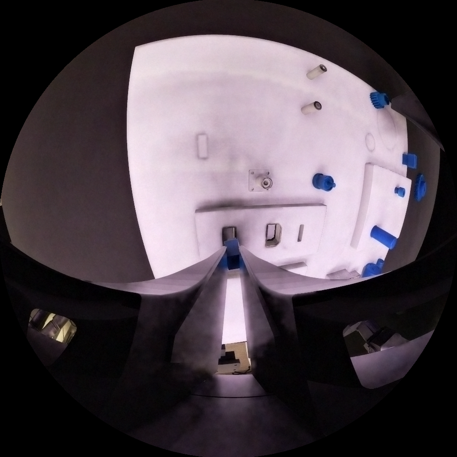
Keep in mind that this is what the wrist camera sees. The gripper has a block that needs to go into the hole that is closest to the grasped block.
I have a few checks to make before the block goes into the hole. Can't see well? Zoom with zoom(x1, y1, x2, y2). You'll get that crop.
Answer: zoom(180, 210, 280, 310)
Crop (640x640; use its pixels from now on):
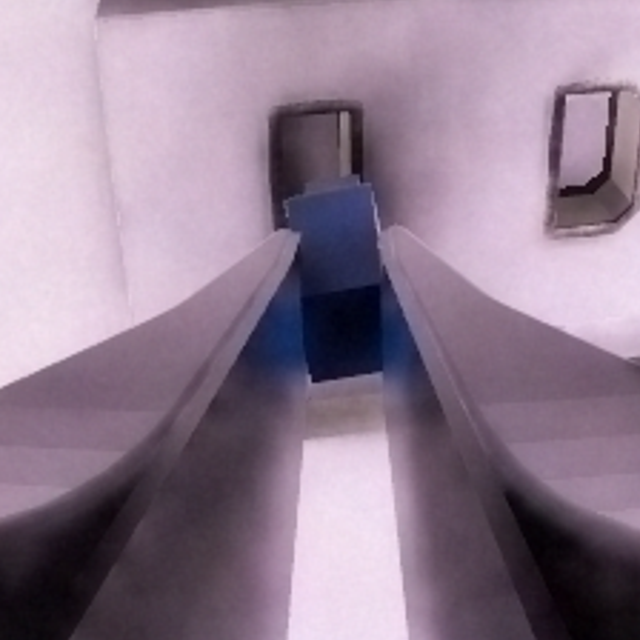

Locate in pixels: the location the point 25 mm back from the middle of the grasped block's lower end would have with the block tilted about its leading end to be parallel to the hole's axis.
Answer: [382, 370]

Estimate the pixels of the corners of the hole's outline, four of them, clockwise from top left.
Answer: [279, 116], [350, 110], [353, 255], [287, 261]

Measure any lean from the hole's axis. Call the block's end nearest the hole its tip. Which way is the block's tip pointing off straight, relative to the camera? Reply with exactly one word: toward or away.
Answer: away

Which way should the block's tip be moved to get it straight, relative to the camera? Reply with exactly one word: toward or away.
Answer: toward

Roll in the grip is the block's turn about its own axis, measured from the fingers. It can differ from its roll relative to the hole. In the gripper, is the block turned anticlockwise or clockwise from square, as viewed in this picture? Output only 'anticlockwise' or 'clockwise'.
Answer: anticlockwise

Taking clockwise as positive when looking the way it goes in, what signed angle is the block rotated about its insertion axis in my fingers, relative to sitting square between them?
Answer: -8.9°

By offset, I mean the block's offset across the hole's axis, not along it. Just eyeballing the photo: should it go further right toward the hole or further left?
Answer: It should go further left.

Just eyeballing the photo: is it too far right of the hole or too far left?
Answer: It's too far right.

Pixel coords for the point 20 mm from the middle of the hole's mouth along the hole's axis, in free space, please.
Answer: [342, 275]

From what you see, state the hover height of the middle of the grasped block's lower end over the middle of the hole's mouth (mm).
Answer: 3.4 mm

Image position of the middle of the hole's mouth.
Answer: [317, 188]

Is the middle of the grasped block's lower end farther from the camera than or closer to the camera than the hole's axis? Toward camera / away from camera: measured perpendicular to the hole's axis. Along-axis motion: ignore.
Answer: Farther

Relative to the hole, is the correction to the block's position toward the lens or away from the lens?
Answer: Toward the lens

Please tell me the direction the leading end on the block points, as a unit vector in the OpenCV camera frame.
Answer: [0.03, -0.21, 0.98]

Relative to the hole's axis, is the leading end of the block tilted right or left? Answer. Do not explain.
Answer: Right

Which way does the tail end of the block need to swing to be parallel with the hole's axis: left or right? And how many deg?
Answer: Right, 5.3°

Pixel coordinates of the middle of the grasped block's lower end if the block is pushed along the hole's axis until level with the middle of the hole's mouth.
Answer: [341, 234]

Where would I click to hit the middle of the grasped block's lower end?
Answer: [345, 248]

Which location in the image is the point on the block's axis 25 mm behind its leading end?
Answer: [346, 330]

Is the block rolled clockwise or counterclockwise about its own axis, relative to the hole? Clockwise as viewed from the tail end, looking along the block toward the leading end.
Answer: Counterclockwise

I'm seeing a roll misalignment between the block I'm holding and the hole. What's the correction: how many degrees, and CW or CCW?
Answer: 8.6° CW

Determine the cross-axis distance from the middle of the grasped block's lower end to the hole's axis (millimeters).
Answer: 7.3 mm

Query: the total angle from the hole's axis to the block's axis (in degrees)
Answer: 14.3°
